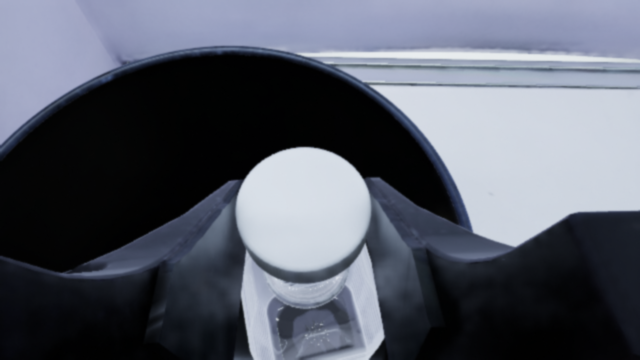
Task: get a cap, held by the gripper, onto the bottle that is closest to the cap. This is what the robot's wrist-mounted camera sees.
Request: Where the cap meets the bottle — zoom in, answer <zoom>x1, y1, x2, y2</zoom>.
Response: <zoom>130, 90, 400, 360</zoom>
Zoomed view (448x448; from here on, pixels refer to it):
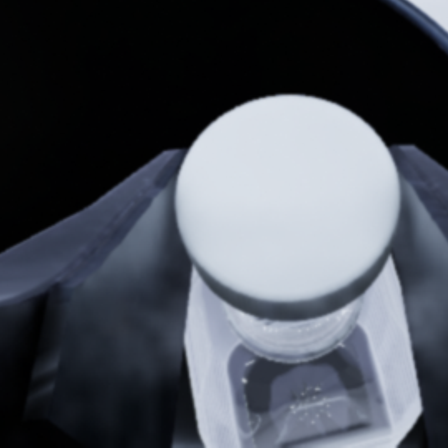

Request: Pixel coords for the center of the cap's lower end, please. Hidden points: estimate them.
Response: (290, 216)

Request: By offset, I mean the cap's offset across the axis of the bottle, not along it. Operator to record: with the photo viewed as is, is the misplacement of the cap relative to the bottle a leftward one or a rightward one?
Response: Rightward

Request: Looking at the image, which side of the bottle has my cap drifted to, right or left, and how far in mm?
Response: Right, 1.7 mm

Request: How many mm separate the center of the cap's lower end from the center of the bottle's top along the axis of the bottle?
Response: 60.0 mm

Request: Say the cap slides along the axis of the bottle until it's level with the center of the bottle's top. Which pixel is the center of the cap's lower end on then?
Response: (300, 304)

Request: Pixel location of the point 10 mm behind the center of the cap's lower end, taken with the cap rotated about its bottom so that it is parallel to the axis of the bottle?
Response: (287, 195)

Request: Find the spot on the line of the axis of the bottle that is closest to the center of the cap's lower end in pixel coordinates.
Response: (274, 170)

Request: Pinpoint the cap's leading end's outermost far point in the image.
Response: (277, 125)

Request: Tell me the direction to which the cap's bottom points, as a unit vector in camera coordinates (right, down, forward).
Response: [0.01, 0.46, 0.89]

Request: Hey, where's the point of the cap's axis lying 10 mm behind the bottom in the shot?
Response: (288, 195)

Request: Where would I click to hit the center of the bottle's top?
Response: (289, 268)

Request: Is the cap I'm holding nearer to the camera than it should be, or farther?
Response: It's nearer than it should be.

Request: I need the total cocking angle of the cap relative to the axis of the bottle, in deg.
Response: 0°
